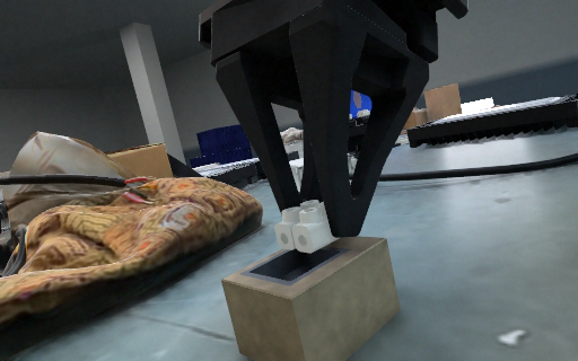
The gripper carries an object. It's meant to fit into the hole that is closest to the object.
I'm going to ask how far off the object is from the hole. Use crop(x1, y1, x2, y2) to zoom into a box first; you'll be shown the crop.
crop(220, 120, 450, 350)
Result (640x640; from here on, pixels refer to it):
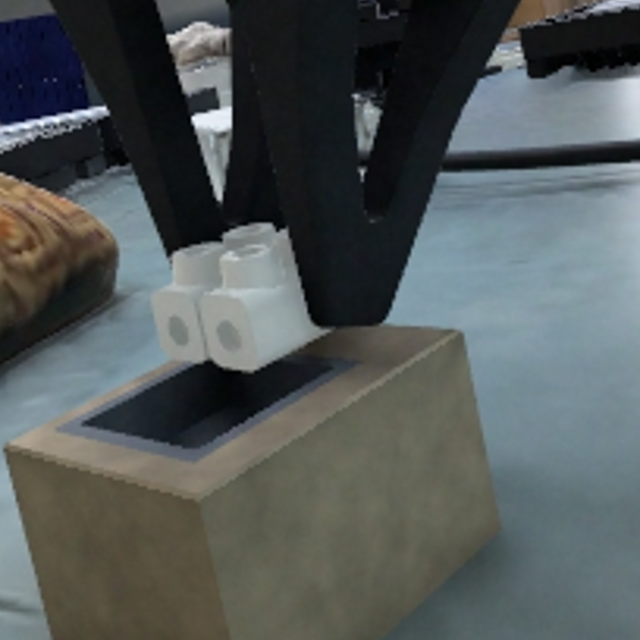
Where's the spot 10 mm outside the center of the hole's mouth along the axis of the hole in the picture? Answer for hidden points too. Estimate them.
(191, 326)
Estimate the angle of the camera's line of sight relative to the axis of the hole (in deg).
71 deg
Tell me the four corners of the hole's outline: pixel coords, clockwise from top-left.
(78, 424), (215, 353), (336, 366), (196, 450)
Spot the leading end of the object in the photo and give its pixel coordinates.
(268, 335)
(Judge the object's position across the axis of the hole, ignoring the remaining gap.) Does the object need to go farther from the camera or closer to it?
Closer to the camera, by 9 mm.
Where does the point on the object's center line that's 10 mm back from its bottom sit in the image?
(254, 270)
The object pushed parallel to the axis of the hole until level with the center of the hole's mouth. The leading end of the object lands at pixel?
(273, 359)
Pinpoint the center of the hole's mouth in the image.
(207, 395)
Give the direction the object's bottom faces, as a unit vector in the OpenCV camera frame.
[0.21, 0.97, 0.13]
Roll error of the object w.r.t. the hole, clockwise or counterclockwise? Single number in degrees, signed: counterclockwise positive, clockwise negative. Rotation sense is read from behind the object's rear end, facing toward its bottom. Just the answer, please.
-2
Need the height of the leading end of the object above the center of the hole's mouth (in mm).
4 mm
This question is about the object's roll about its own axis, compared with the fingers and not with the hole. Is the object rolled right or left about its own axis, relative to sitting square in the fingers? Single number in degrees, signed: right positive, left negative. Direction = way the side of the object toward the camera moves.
-5
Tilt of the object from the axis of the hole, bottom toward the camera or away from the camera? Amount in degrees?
0 deg
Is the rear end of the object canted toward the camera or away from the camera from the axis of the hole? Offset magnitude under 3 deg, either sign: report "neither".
neither
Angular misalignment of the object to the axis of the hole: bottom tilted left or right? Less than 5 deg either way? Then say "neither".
neither
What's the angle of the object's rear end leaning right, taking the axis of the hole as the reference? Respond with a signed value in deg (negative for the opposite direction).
0
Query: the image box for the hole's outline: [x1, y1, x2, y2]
[78, 353, 336, 450]
